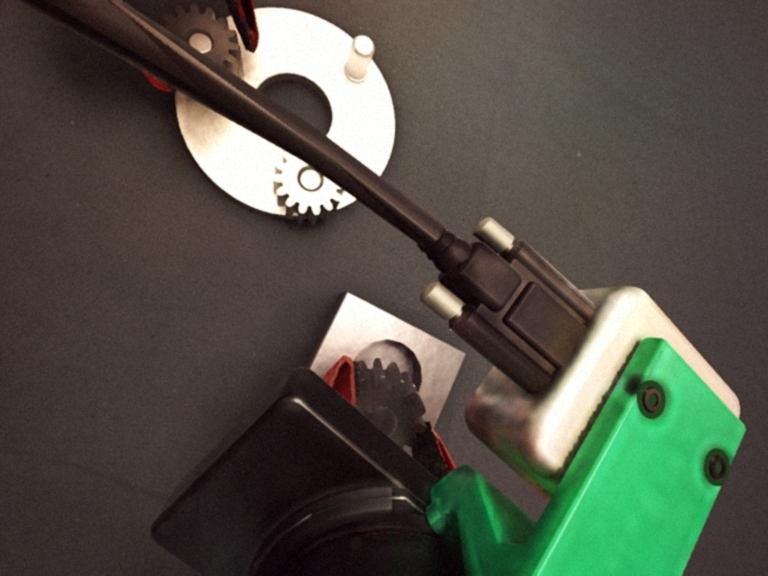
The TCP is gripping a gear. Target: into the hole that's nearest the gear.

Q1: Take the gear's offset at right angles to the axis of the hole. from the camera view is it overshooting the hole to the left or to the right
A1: to the left
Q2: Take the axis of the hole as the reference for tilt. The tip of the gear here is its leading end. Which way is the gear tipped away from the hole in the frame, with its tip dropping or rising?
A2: rising
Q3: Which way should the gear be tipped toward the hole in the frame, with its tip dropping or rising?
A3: dropping
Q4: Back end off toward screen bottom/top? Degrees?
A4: Toward screen bottom, 11°
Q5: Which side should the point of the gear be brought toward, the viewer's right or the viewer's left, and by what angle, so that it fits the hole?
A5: The viewer's left, 9°
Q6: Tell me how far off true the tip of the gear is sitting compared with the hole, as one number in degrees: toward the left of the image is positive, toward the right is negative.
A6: -9°
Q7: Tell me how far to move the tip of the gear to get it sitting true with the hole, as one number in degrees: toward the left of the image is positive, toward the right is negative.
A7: 9°
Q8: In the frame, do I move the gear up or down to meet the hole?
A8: up
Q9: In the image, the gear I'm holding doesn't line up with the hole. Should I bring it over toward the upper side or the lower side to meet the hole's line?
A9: upper
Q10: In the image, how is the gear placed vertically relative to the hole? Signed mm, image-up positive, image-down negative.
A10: -3 mm
